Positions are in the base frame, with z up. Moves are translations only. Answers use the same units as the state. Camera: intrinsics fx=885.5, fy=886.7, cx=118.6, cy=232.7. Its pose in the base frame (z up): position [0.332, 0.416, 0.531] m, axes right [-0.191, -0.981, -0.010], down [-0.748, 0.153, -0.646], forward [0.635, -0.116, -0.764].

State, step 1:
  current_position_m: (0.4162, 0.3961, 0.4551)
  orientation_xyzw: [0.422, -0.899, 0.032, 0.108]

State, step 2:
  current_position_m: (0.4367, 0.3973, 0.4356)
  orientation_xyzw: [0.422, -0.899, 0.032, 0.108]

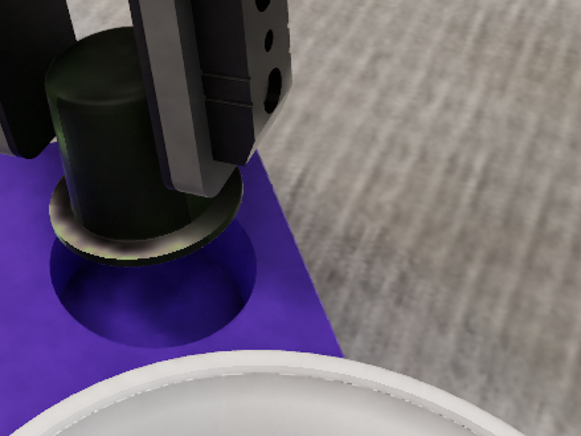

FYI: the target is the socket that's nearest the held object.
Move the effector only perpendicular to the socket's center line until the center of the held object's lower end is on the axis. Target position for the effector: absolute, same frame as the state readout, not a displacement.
(0.4293, 0.3975, 0.4356)
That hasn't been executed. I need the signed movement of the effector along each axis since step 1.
(0.0205, 0.0012, -0.0195)
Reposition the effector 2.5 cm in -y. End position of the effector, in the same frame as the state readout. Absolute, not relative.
(0.4367, 0.3723, 0.4356)
